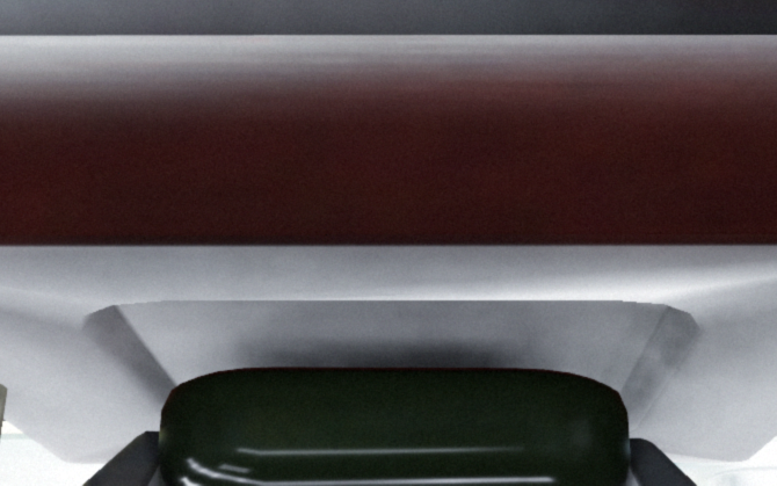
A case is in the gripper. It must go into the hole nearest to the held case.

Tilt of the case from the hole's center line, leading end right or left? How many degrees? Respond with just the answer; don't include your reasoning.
0°
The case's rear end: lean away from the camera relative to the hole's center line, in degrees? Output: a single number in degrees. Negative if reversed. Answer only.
1
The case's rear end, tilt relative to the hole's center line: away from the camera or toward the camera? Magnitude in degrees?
away, 1°
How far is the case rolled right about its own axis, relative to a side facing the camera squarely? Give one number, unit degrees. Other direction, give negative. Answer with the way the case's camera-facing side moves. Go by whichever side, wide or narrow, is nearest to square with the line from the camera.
-2
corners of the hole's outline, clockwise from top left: (54, 301), (720, 300), (625, 443), (183, 444)
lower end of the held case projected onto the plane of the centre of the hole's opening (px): (400, 402)
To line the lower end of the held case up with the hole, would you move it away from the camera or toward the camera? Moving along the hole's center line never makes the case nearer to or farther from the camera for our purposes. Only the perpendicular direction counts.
toward
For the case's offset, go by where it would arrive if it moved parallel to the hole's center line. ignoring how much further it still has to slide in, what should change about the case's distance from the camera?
make it closer
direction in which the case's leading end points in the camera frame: [0.00, -0.91, 0.42]
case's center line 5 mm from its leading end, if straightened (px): (399, 474)
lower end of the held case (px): (399, 419)
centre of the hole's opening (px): (397, 386)
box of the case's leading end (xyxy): [147, 361, 637, 461]
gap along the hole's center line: 2 mm
